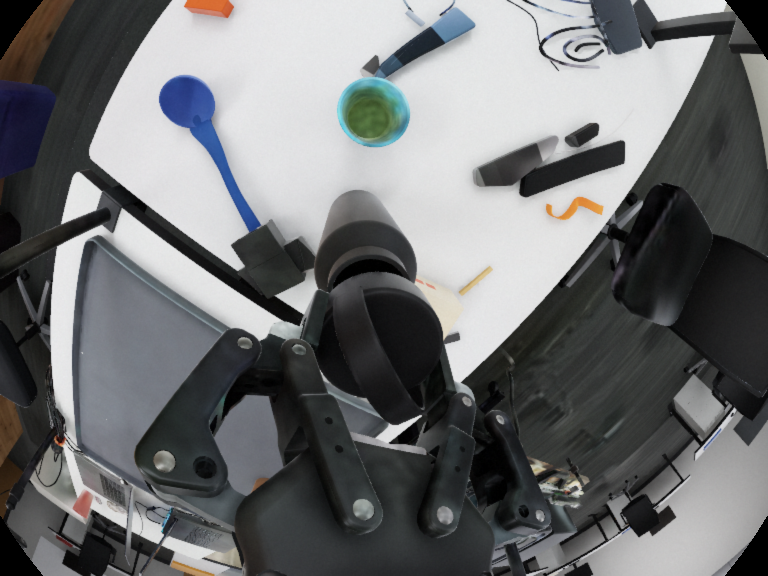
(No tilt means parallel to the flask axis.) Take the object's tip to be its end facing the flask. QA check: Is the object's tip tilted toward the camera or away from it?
The tip is tilted 3° away from the camera.
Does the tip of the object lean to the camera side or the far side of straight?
It leans to the far side, by 3°.
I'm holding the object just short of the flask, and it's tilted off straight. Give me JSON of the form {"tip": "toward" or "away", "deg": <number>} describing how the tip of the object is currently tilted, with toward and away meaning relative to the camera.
{"tip": "away", "deg": 3}
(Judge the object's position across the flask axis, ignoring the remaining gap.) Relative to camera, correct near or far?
Near
